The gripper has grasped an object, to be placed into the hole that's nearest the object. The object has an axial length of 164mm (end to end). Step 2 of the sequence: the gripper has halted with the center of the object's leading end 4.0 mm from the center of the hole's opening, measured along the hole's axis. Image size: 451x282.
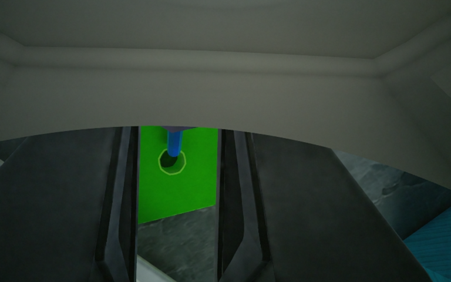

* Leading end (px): (173, 152)
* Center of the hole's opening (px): (172, 161)
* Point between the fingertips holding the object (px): (180, 34)
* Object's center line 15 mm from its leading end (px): (174, 139)
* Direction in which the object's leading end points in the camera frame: [-0.13, 0.33, 0.94]
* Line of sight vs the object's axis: 18°
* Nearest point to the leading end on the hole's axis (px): (173, 162)
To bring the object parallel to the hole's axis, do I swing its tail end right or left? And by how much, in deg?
5° right
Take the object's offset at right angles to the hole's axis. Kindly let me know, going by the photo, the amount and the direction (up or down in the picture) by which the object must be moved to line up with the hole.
Down, 3.8 mm
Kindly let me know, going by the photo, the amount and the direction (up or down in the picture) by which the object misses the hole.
Up, 3.8 mm
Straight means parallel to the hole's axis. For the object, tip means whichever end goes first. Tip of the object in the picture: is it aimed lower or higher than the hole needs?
lower
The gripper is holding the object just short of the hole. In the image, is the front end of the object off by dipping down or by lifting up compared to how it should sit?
down
